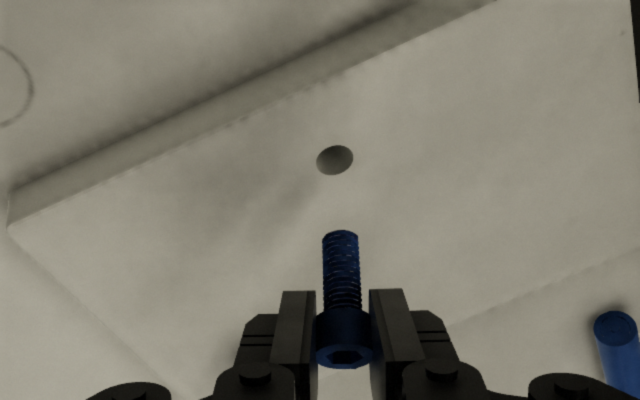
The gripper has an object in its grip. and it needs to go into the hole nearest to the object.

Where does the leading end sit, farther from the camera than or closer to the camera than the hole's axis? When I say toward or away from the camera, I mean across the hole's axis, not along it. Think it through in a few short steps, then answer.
Leading end at (340, 238), hole at (334, 160)
Gap along the axis ≈ 20.6 mm
Pushed straight in, it lands at (320, 179)
Its miss has a component of 12.4 px farther from the camera
Scale that way ≈ 3.07 px/mm
Offset = 12.4 / 3.07 = 4.0 mm
=> Farther

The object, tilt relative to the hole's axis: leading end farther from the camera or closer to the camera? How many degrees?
Closer, 9°

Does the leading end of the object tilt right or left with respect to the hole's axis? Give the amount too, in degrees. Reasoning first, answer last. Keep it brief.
Leading end at (340, 238)
20 mm back along its center line: (342, 319)
If it were straight, that would be at (363, 306)
The difference has a component of 23.7 px left
At about 4.83 px/mm, that's 23.7 / 4.83 = 4.9 mm
Its tail end leans asin(4.9 / 20) = 14° that way, so its leading end points right
=> Right, 14°

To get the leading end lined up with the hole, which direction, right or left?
Right
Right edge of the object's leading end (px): (358, 236)
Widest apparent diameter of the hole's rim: 37 px
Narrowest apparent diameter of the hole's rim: 28 px
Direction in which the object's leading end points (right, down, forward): [-0.01, -0.81, 0.58]
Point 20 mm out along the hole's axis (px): (355, 217)
